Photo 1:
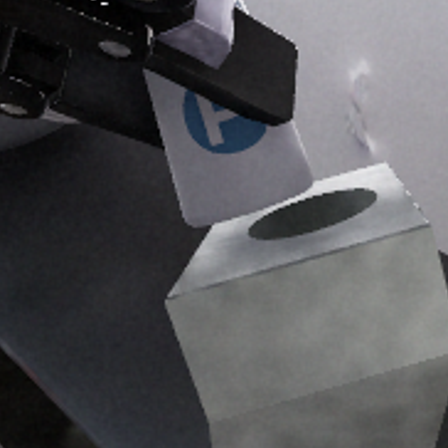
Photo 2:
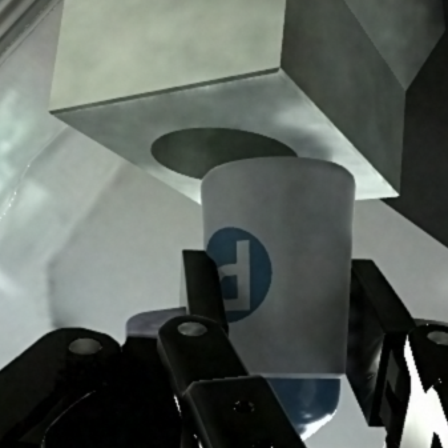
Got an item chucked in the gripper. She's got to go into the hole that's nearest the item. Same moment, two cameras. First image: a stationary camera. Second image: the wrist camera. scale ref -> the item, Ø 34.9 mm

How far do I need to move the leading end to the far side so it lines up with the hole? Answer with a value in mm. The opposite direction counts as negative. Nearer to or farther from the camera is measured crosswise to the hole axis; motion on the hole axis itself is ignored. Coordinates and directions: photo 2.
+7

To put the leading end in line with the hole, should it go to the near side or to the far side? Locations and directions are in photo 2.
Far side

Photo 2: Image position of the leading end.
(277, 174)

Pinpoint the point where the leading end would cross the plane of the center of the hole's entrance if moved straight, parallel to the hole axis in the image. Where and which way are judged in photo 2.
(279, 151)

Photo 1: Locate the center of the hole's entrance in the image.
(312, 211)

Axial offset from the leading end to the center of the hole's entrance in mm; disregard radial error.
6 mm

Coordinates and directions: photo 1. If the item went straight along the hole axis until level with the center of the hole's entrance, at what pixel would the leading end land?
(260, 226)

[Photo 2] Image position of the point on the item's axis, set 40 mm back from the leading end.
(276, 350)

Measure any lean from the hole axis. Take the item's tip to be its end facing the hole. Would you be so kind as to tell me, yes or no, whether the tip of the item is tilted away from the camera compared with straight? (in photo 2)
No

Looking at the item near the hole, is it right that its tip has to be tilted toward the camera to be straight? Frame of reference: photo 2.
No

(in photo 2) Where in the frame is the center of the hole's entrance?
(224, 158)

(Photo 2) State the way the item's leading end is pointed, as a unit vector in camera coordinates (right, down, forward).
[0.01, -1.00, 0.09]

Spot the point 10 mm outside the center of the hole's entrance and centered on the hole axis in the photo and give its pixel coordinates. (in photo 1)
(302, 176)

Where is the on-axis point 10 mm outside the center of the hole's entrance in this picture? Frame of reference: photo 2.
(220, 198)

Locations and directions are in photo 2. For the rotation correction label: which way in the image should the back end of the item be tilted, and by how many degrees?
Left, 5°

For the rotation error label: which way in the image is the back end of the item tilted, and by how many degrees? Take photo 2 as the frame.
Right, 5°

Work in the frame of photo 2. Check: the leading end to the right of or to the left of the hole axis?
Right

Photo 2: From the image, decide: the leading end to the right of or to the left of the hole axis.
Right

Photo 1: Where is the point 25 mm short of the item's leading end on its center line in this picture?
(223, 115)

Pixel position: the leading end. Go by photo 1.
(254, 206)
